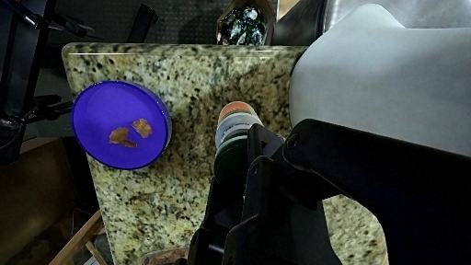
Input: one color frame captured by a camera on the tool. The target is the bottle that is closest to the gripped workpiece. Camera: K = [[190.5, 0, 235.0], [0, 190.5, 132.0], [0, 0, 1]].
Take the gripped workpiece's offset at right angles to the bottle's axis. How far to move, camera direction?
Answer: 10.5 mm away from the camera.
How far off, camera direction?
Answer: 10.5 mm too close to the camera.
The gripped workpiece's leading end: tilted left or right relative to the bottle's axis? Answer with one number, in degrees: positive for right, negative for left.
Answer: 6
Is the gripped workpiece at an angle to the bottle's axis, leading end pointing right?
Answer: yes
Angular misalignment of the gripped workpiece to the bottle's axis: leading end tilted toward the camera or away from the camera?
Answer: toward
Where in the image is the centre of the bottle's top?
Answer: (243, 149)
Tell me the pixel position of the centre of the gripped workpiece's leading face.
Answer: (246, 158)
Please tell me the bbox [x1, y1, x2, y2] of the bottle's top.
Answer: [221, 128, 264, 168]
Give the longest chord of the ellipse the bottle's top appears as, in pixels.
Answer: 44
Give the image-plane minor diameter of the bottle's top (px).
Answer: 40
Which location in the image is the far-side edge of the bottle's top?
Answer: (246, 168)
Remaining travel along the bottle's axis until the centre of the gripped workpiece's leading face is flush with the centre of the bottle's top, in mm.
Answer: 39.0 mm
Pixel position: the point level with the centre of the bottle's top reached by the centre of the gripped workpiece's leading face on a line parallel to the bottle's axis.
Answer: (242, 137)
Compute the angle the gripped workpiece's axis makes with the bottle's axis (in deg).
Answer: 11
